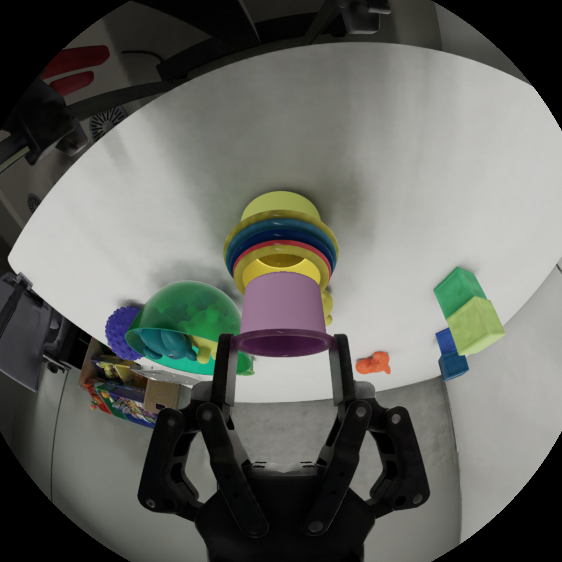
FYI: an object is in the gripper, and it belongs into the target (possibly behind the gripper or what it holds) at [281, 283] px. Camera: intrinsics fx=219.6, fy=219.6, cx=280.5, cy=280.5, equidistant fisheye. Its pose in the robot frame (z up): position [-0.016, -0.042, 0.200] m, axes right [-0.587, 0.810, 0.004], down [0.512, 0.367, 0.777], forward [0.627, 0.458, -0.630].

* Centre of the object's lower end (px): [282, 289]
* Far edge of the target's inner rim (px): [281, 305]
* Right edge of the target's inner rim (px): [321, 282]
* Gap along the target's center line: 8.6 mm
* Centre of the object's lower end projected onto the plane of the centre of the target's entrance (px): [282, 279]

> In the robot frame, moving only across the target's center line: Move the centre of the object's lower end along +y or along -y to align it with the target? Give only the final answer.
+y

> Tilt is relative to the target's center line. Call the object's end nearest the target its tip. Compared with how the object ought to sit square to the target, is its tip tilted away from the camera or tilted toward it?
Toward it

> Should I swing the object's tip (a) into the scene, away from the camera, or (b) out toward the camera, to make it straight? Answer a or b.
a

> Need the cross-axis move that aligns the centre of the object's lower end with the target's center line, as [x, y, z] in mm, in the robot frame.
[4.0, 1.9, 0.0]

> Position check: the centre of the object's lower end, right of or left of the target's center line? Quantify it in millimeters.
Right, 0.8 mm

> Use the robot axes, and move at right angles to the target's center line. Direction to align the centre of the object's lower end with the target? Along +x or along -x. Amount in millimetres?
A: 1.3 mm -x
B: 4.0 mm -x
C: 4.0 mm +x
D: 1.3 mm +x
C

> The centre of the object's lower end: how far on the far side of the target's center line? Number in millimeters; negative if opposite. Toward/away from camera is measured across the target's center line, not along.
-4.3

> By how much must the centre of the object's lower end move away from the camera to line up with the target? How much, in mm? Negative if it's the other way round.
4.3
